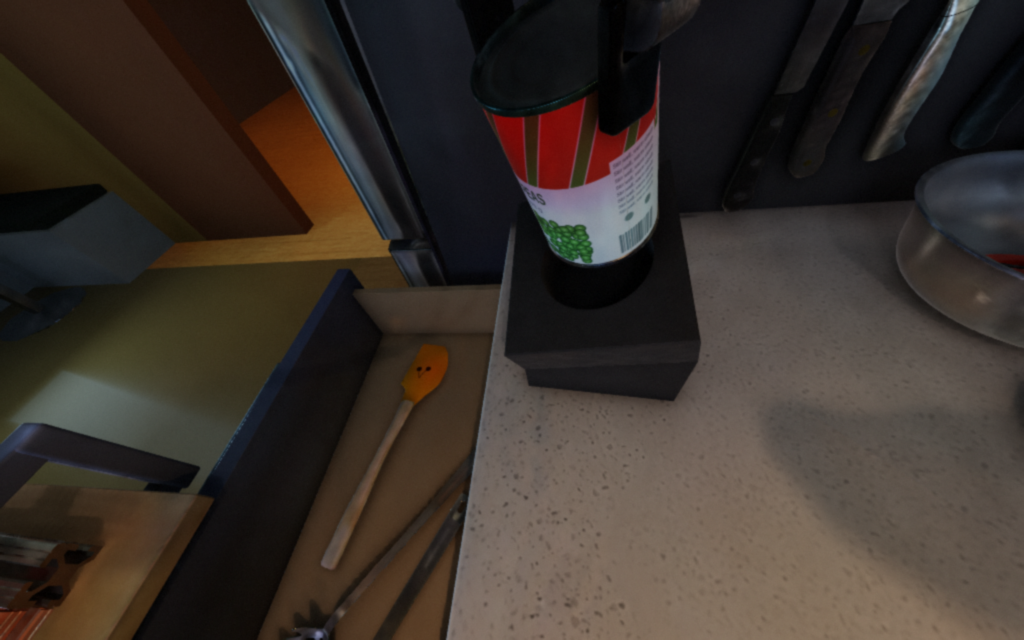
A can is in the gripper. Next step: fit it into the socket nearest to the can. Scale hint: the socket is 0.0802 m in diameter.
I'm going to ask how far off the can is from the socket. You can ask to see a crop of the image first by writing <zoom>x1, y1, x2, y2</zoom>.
<zoom>410, 0, 870, 460</zoom>
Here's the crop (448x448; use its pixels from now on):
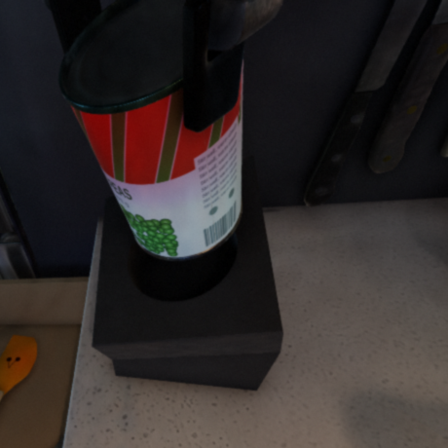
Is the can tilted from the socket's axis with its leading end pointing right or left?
left
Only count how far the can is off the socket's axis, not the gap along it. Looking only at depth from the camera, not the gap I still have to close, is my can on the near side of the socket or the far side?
It's on the far side.
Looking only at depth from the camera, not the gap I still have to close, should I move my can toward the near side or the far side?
Toward the near side.
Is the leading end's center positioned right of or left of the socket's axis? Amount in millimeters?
12.3 mm right
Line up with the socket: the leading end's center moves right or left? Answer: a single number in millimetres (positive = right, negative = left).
-12.3
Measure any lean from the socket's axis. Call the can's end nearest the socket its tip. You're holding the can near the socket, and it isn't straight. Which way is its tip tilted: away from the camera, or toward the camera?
away
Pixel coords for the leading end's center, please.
(183, 214)
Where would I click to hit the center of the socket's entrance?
(178, 252)
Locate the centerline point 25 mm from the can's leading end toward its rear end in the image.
(177, 189)
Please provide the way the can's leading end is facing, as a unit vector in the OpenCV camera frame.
[0.38, 0.36, 0.85]
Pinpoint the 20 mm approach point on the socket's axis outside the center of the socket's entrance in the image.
(171, 236)
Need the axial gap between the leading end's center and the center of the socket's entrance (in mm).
17.5
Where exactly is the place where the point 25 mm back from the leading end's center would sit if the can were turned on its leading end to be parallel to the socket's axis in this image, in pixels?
(175, 189)
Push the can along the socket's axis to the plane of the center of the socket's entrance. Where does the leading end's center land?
(188, 229)
